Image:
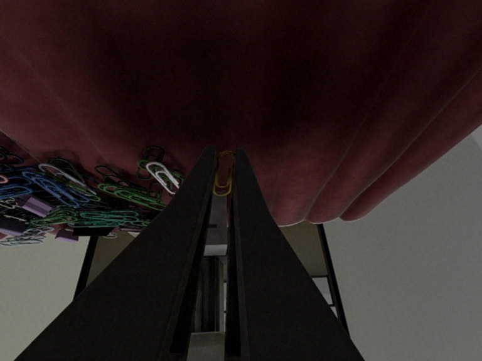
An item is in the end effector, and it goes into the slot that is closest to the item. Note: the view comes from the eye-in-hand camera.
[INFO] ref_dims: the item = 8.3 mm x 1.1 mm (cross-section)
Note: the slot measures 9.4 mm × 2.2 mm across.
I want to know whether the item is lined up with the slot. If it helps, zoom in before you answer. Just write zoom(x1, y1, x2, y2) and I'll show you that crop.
zoom(160, 150, 260, 250)
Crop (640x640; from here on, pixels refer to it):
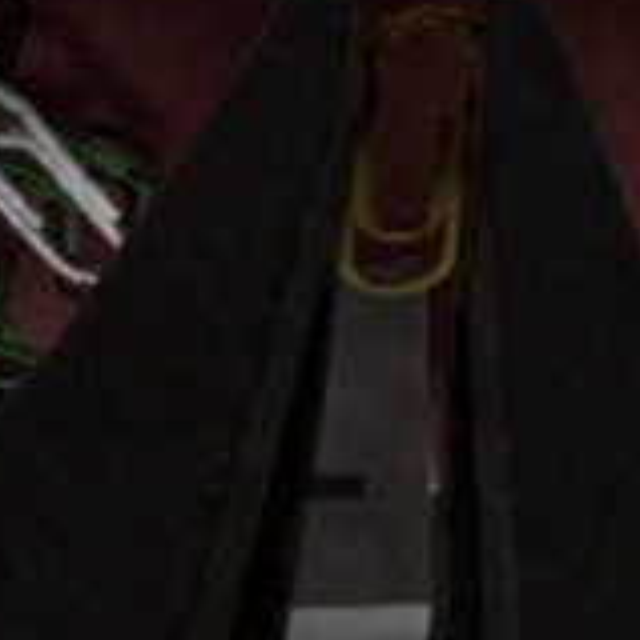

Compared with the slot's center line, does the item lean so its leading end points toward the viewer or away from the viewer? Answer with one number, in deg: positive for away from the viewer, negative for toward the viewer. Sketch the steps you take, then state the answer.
Leading end at [394, 290]
20 mm back along its center line: [411, 115]
If it were straight, that would be at [405, 135]
The difference has a component of 20.5 px away from the viewer
At about 14.06 px/mm, that's 20.5 / 14.06 = 1.5 mm
Its rear end leans asin(1.5 / 20) = 4° that way, so its leading end points toward the viewer
Answer: -4

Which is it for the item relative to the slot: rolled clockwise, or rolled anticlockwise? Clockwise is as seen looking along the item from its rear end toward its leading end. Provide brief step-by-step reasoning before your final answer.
Across its leading end, its midline runs from [353, 292] to [435, 288]
Matched to the slot, that would run from [353, 290] to [435, 290]
So it's rolled about 5° anticlockwise
Answer: anticlockwise

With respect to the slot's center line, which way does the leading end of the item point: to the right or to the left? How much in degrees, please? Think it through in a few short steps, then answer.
Leading end at [394, 290]
20 mm back along its center line: [411, 115]
If it were straight, that would be at [405, 135]
The difference has a component of 6.5 px to the right
At about 16.97 px/mm, that's 6.5 / 16.97 = 0.4 mm
Its rear end leans asin(0.4 / 20) = 1° that way, so its leading end points to the left
Answer: left, 1°

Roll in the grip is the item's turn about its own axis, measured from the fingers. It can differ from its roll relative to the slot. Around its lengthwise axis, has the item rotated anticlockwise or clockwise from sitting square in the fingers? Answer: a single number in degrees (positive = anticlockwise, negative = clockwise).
10

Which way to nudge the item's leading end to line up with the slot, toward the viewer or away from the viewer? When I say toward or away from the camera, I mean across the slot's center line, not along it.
toward

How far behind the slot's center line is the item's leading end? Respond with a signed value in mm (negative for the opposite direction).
3.9
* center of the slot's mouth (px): [313, 487]
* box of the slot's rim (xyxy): [256, 474, 369, 500]
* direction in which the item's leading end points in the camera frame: [-0.12, 0.57, 0.81]
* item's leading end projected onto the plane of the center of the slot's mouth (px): [384, 443]
